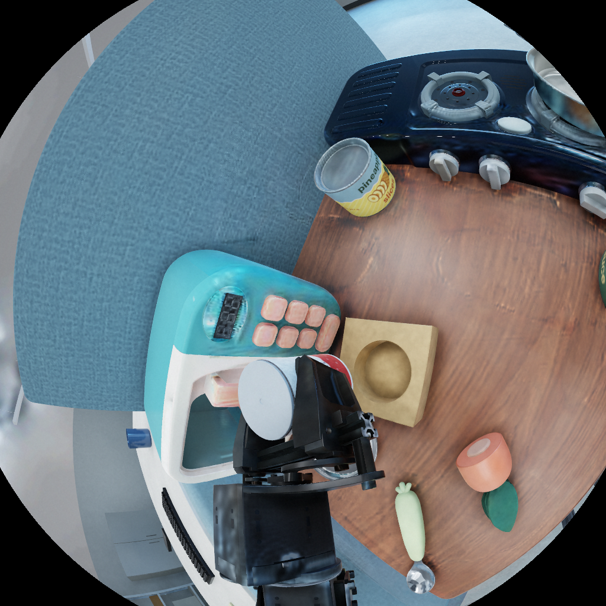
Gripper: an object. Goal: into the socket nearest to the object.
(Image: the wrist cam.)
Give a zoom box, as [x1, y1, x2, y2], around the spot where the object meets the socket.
[260, 260, 490, 490]
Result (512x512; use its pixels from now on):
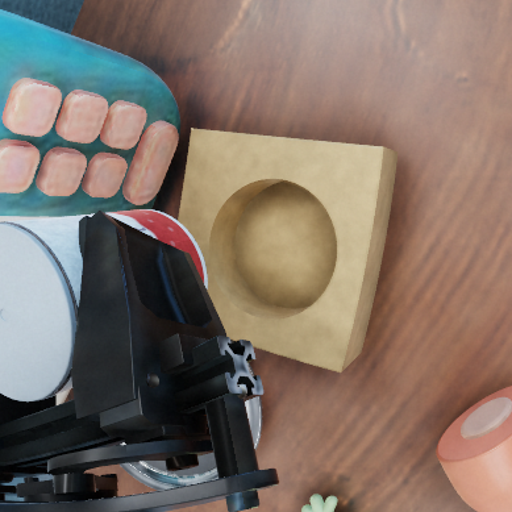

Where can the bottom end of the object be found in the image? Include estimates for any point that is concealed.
(148, 276)

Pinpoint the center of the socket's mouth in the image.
(269, 249)

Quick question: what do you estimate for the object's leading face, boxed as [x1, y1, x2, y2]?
[96, 209, 209, 341]

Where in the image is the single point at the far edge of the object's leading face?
(98, 284)

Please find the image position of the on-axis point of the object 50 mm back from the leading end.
(33, 307)

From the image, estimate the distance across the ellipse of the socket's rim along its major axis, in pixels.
140 px

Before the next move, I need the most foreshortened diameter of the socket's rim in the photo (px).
127 px

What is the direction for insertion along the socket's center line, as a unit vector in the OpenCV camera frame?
[0.68, 0.16, 0.71]

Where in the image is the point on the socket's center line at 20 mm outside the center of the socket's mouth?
(243, 255)

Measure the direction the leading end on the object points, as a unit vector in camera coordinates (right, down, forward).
[0.65, 0.10, 0.75]

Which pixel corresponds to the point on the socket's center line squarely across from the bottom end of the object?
(220, 259)

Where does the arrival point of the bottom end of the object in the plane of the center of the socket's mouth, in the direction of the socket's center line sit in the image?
(205, 266)

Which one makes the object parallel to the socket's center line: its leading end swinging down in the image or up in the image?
down

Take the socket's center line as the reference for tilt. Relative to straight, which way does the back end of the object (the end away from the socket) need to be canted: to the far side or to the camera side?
Far side

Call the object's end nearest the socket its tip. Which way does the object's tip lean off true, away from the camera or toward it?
Away

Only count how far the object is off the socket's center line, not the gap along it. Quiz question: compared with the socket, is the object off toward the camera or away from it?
Away from it

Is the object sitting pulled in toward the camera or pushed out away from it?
Pushed out away from the camera, 27.0 mm.
